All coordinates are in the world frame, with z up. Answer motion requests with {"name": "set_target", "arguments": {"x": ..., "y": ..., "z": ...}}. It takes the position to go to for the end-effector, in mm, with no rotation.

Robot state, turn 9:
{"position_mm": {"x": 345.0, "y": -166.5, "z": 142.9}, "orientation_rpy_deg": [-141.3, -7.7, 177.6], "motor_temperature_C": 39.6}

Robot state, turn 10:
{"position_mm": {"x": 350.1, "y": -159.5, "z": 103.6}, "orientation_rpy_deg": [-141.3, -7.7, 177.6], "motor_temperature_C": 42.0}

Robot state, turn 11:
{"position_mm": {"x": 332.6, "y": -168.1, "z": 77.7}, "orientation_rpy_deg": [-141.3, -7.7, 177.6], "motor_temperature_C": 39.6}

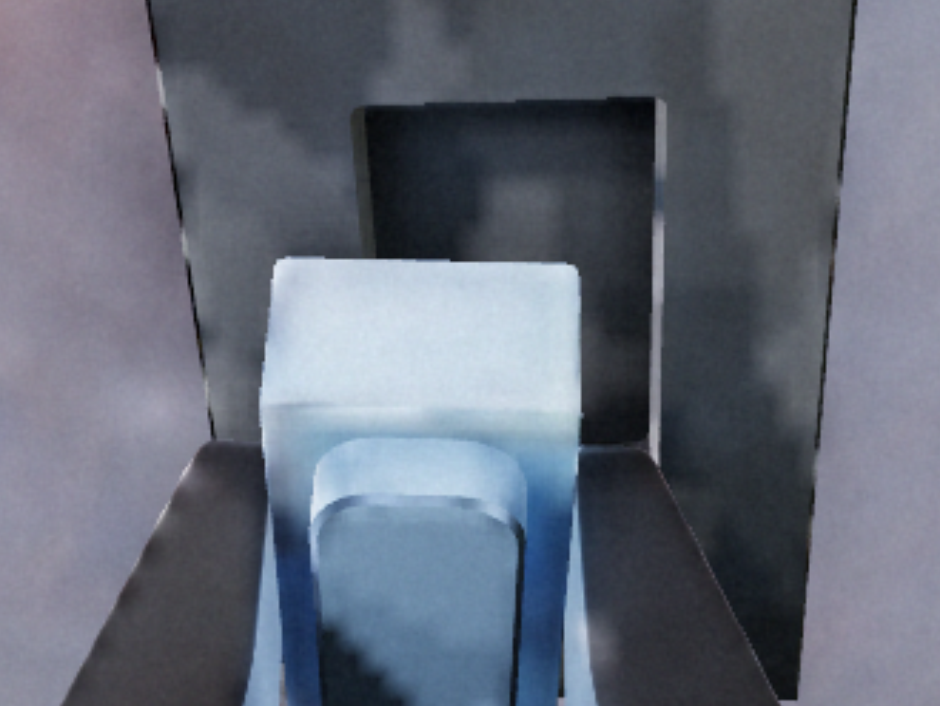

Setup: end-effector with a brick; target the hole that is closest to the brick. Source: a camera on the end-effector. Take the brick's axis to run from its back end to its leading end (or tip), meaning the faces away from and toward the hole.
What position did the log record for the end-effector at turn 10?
{"x": 350.1, "y": -159.5, "z": 103.6}

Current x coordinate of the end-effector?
332.6
